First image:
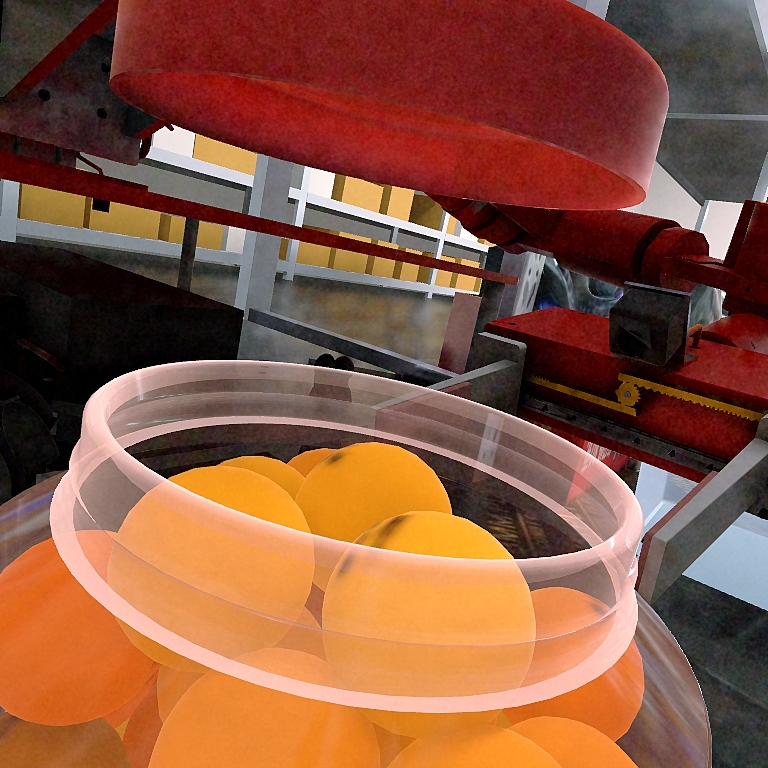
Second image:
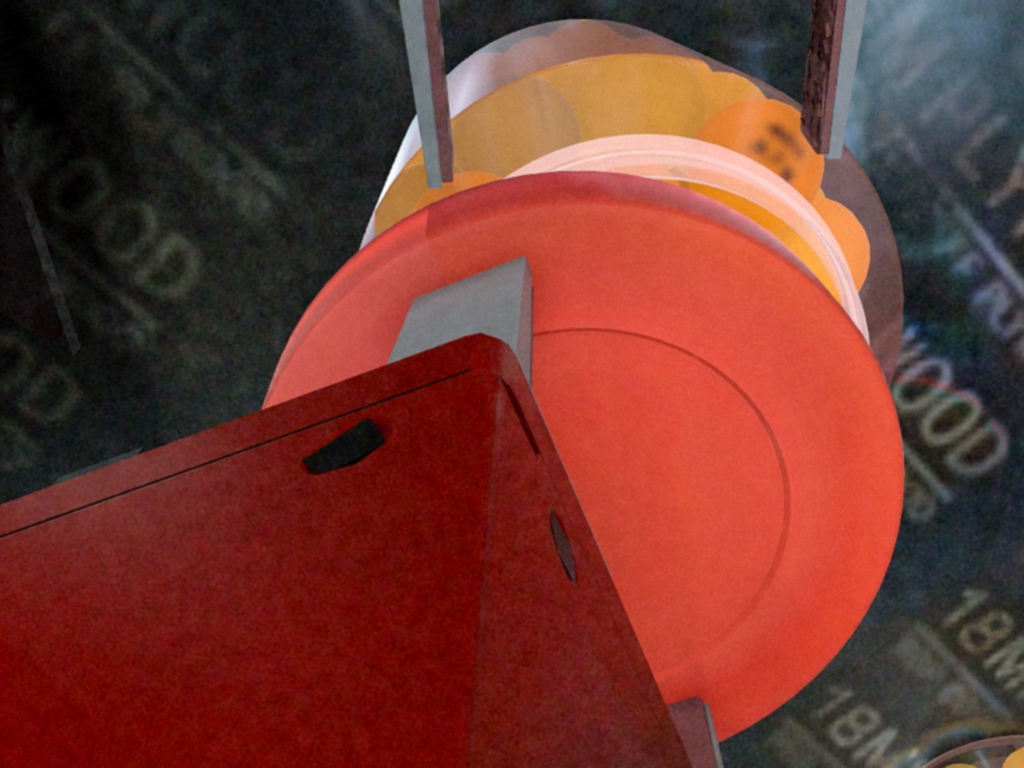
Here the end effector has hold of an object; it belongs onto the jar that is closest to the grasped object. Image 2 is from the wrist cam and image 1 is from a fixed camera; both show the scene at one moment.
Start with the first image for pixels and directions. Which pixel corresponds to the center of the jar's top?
[372, 427]
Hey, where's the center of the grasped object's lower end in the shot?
[383, 158]
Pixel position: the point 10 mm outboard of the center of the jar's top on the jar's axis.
[381, 386]
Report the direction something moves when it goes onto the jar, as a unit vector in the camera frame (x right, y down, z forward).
[-0.20, 0.96, 0.21]
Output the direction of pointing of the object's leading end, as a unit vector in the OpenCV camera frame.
[-0.19, 0.96, 0.22]
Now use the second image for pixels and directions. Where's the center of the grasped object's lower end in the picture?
[568, 474]
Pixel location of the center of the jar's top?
[643, 393]
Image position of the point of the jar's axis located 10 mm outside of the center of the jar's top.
[648, 408]
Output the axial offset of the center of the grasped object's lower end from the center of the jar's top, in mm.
63
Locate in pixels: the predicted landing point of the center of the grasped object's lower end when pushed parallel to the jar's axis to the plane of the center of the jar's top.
[550, 364]
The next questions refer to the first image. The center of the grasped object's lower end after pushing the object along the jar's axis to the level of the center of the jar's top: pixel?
[337, 394]
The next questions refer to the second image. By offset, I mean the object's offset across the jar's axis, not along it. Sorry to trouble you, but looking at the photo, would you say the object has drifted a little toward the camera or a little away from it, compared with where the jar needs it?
toward
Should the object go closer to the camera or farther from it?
Farther
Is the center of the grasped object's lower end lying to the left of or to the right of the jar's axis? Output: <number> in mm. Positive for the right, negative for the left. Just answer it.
-22
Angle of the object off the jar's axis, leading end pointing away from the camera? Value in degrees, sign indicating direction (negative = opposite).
-1
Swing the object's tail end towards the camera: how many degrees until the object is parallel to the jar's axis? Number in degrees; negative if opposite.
1
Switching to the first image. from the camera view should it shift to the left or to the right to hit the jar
to the right
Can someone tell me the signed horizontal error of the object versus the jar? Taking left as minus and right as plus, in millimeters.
-11 mm
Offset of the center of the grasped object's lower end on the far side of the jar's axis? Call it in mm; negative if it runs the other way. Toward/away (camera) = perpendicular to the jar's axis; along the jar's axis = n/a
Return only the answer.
24
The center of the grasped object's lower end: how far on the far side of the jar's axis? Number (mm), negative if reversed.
24
